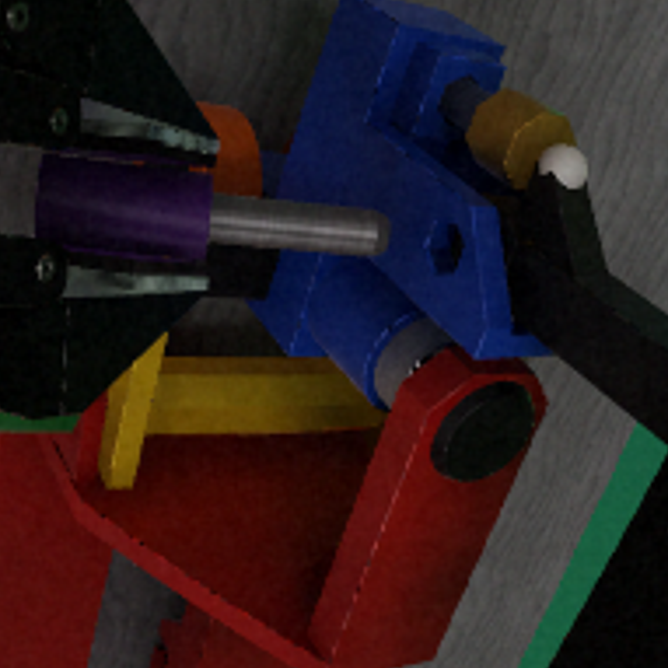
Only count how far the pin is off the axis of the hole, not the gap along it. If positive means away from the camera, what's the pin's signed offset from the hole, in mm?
+10 mm

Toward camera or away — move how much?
10 mm toward the camera.

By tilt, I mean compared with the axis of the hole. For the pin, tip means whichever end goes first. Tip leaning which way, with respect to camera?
Toward the camera.

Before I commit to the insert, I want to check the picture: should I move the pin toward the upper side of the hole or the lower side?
Move it toward the lower side in the picture.

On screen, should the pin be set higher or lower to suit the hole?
lower
